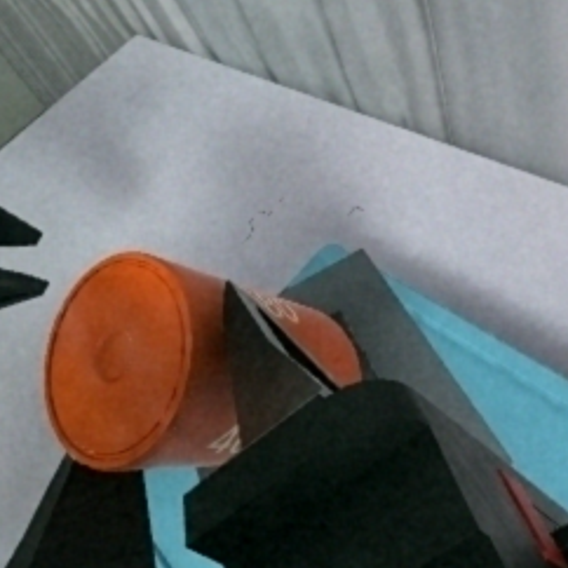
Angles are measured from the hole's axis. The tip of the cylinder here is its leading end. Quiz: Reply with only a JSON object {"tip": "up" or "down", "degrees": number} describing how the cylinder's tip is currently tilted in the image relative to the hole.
{"tip": "up", "degrees": 17}
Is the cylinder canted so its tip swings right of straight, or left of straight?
Right
